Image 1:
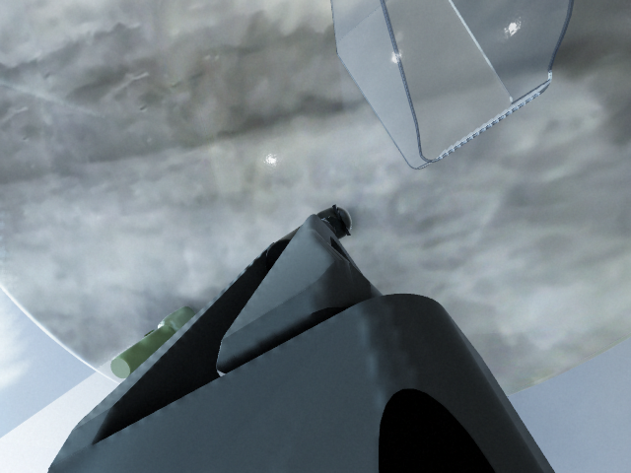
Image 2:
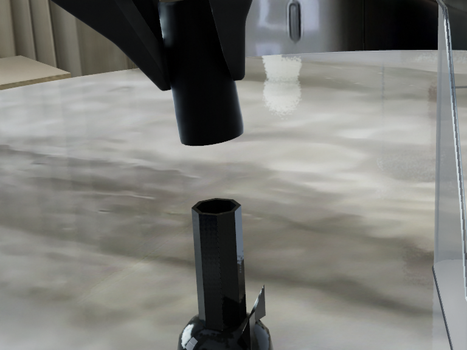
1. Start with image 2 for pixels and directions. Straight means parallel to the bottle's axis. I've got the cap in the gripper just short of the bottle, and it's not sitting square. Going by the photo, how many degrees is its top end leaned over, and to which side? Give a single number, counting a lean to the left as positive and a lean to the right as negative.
6°
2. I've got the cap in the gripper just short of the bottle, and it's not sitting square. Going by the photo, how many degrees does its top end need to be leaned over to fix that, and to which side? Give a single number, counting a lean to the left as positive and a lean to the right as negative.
-6°
